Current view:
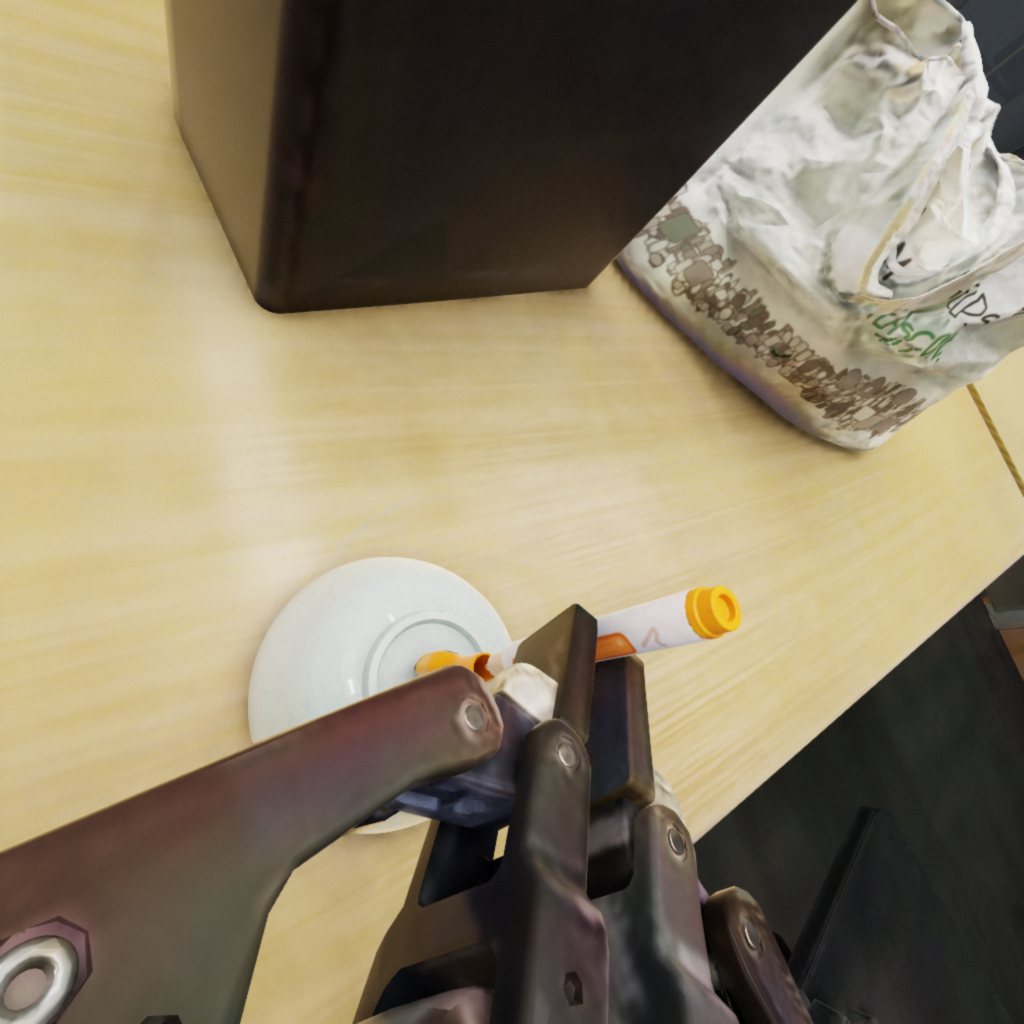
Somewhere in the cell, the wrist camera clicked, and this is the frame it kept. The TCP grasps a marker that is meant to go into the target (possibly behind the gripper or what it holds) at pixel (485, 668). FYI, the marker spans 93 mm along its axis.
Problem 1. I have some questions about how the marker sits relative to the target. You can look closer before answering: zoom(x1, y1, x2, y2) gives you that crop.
zoom(450, 620, 550, 720)
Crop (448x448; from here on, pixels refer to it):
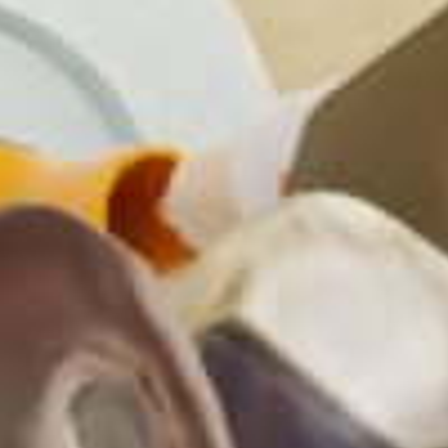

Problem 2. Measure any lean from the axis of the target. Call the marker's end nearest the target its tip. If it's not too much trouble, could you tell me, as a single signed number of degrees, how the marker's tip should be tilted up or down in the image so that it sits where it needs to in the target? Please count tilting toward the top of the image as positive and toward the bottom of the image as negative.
+3°

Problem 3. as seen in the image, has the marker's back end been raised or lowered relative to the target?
it's been raised.

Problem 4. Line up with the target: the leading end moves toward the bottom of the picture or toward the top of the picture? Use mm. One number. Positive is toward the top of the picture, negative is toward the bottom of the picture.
-0.3

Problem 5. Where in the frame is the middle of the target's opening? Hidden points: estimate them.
[159, 216]

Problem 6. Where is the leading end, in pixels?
[165, 212]

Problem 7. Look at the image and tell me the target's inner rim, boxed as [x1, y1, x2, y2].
[105, 155, 211, 278]

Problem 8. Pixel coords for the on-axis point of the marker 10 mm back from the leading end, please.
[234, 196]

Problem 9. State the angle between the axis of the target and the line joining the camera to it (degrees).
27

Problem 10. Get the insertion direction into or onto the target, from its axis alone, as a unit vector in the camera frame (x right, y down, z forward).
[-0.49, 0.31, 0.82]

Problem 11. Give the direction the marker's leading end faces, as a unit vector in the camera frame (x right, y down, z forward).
[-0.53, 0.35, 0.77]

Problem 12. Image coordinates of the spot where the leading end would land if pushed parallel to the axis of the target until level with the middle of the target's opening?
[157, 213]
